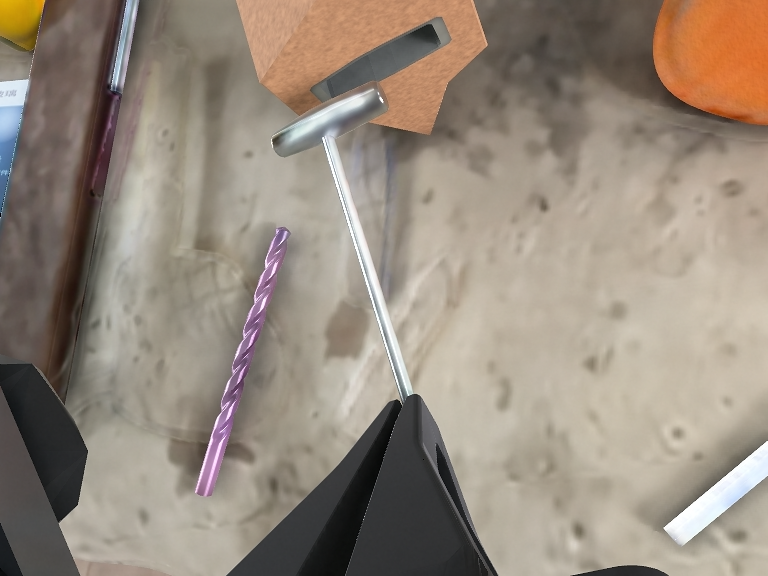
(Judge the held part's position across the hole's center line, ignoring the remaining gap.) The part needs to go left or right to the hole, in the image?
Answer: Right

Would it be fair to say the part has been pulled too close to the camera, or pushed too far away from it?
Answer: pulled
